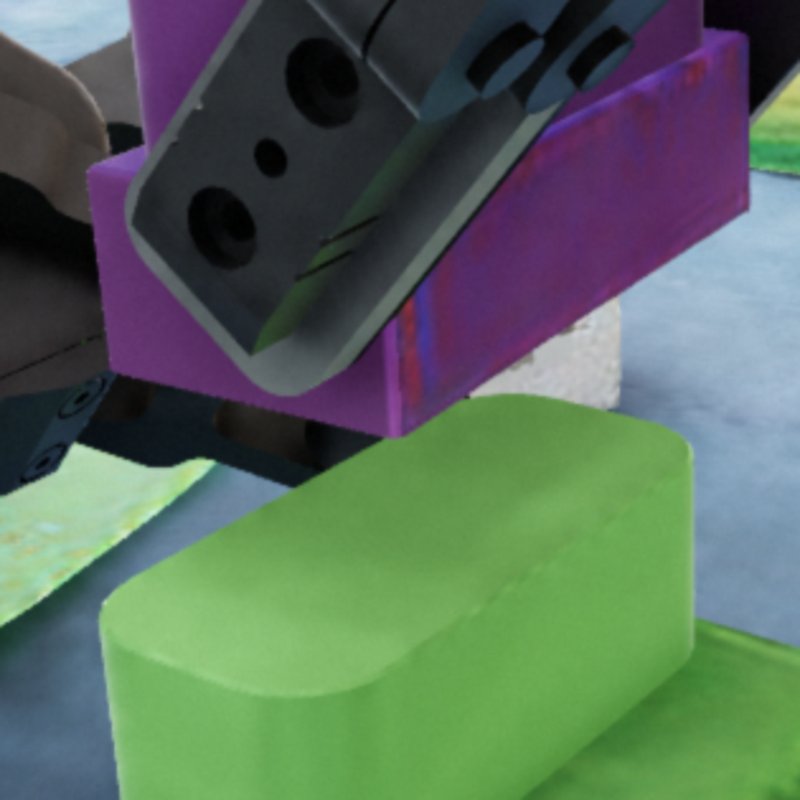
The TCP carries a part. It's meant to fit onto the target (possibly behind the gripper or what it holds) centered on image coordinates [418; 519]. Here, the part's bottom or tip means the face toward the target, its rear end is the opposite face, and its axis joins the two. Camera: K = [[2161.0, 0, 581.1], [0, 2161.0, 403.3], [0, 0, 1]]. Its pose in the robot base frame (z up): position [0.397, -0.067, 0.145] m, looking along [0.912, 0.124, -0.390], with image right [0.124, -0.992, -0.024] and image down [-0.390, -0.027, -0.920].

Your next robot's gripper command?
Turn the part 4° clockwise, as seen from its rear end. Move the part 5 mm left and 20 mm closer to the camera. Then push it straight on.
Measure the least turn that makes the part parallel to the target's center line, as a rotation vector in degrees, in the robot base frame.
[0, 1, 0]
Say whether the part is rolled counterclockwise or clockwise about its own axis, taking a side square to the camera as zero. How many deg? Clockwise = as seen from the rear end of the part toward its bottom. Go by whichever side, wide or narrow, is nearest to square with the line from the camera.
35° clockwise
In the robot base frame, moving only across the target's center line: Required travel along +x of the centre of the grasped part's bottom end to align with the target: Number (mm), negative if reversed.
-21
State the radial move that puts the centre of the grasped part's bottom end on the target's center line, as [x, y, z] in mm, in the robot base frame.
[-21.0, 0.3, 0.0]
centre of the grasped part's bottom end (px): (455, 290)
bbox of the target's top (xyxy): [102, 393, 694, 689]
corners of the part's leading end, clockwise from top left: (104, 377), (495, 176), (752, 216), (401, 446)
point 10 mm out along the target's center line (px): (412, 418)
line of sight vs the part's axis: 70°
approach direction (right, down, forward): [0.02, 0.92, 0.39]
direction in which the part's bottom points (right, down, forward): [0.03, 0.92, 0.40]
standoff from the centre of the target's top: 14 mm
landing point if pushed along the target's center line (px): (462, 426)
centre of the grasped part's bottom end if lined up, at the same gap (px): (410, 372)
